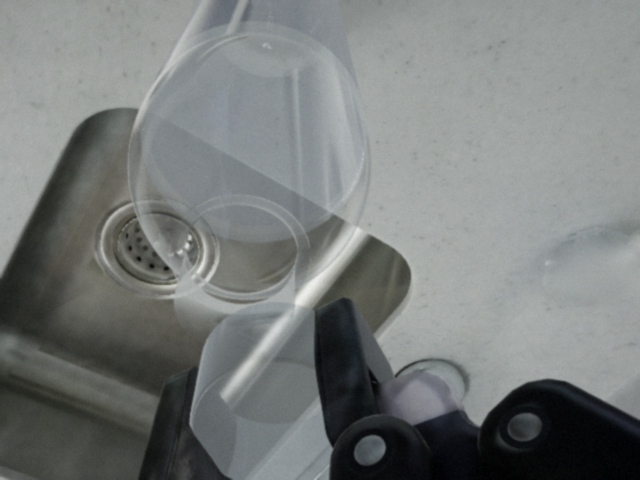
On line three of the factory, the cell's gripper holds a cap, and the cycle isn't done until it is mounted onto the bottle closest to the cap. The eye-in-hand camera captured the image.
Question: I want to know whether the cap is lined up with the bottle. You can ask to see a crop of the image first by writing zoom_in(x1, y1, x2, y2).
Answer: zoom_in(120, 70, 500, 450)
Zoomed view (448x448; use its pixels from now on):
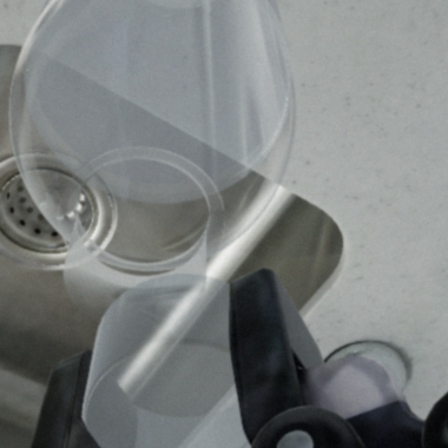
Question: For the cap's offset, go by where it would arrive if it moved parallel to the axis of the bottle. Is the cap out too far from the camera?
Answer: Yes
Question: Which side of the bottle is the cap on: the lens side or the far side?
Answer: the far side
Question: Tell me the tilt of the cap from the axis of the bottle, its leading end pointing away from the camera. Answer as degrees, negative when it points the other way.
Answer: 5.7
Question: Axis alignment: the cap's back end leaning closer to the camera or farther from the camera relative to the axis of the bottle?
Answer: closer
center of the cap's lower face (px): [184, 349]
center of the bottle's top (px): [142, 224]
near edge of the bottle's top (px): [146, 151]
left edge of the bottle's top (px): [57, 218]
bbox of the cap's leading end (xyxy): [95, 273, 271, 417]
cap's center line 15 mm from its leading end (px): [182, 410]
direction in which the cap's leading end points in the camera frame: [-0.04, -0.44, 0.90]
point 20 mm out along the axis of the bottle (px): [134, 287]
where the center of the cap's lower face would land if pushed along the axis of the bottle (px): [188, 240]
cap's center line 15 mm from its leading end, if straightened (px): [181, 417]
